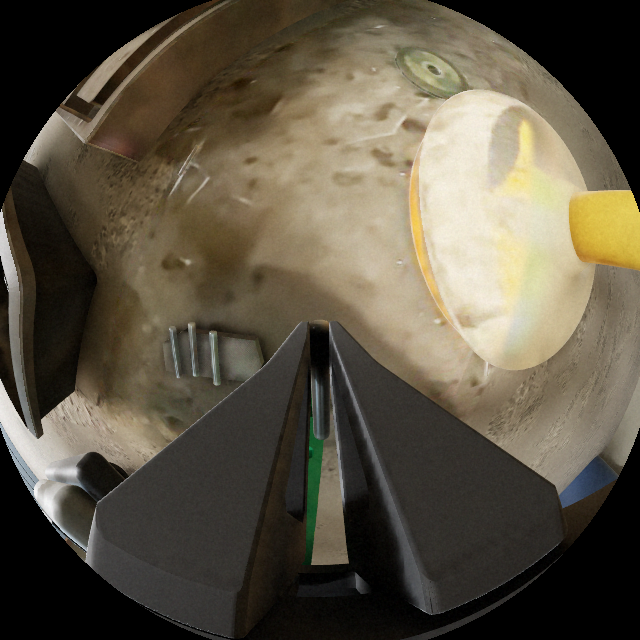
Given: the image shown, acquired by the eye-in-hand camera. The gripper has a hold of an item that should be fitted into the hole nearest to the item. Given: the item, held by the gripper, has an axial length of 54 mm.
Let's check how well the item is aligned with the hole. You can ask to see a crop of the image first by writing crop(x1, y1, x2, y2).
crop(250, 330, 420, 500)
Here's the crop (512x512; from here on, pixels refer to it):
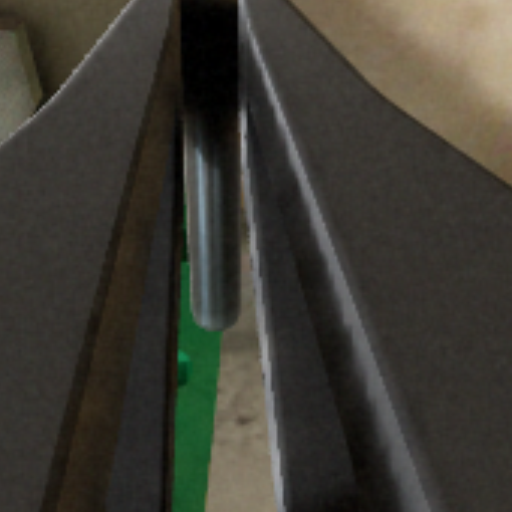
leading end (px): (216, 319)
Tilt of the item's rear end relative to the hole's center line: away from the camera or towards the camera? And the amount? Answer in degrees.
towards, 1°
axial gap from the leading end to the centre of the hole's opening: 2.10 cm
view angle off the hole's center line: 42°
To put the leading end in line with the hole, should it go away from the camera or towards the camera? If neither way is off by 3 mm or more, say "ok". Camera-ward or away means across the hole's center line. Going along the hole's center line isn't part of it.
away
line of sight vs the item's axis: 45°
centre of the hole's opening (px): (161, 367)
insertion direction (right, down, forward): [-0.09, 0.96, 0.27]
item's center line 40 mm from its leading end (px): (210, 84)
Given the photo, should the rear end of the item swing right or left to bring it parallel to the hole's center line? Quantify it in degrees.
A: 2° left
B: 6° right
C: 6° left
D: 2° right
B
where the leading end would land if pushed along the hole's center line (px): (205, 403)
